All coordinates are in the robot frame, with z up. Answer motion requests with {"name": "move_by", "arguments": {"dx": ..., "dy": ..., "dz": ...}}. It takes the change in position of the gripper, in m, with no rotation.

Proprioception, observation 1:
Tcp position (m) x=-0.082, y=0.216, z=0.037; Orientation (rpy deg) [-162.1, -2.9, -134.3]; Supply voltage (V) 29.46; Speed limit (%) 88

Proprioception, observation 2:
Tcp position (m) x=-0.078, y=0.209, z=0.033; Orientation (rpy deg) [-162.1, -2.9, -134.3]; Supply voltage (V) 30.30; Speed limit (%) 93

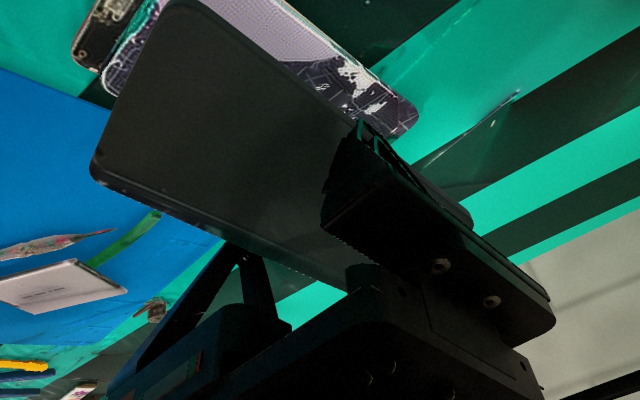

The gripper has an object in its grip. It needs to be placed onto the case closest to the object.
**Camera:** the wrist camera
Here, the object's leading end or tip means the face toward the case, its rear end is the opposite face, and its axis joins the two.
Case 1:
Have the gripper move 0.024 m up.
{"name": "move_by", "arguments": {"dx": 0.000, "dy": 0.000, "dz": 0.024}}
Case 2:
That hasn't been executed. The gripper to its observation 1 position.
{"name": "move_by", "arguments": {"dx": -0.004, "dy": 0.007, "dz": 0.004}}
